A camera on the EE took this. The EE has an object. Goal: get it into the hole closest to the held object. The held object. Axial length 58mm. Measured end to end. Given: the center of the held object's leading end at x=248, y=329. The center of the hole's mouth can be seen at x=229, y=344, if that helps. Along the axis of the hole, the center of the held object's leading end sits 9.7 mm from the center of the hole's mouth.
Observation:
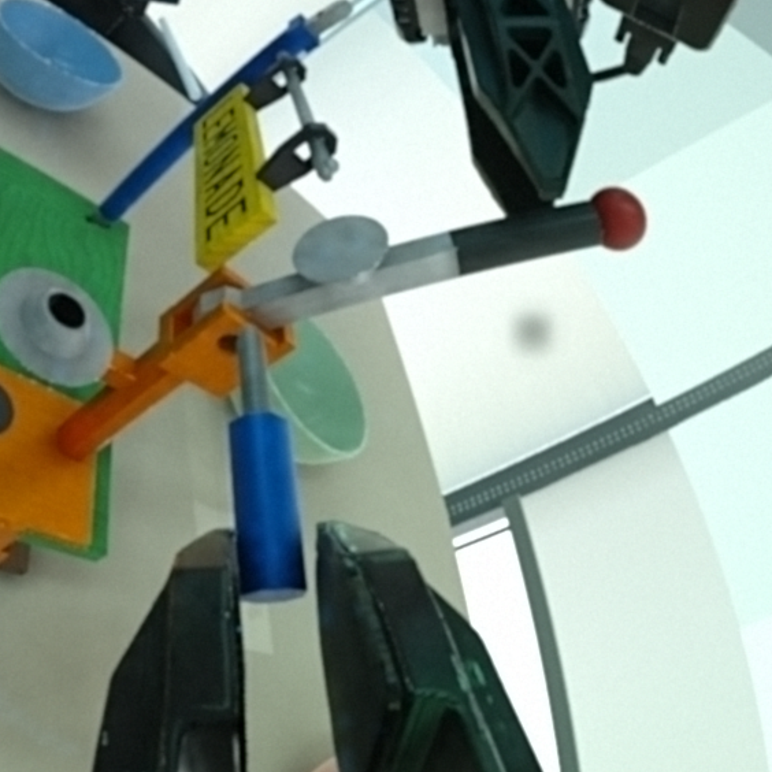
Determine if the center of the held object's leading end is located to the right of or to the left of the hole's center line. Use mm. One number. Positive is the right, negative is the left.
5
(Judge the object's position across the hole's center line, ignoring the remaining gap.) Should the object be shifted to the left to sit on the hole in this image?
Yes
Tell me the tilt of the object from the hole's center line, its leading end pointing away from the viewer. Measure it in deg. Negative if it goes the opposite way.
-5.7
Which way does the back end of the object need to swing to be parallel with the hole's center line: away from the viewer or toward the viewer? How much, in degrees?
toward, 5.7 degrees
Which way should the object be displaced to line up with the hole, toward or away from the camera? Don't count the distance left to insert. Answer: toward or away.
away
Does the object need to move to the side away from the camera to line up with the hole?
Yes
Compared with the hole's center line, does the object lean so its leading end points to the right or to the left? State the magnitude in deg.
left, 0.3 degrees
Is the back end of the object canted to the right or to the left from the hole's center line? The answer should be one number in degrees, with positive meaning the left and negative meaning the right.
-0.3
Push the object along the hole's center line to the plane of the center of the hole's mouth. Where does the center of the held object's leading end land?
x=245, y=299
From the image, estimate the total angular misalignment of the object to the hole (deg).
5.7 degrees
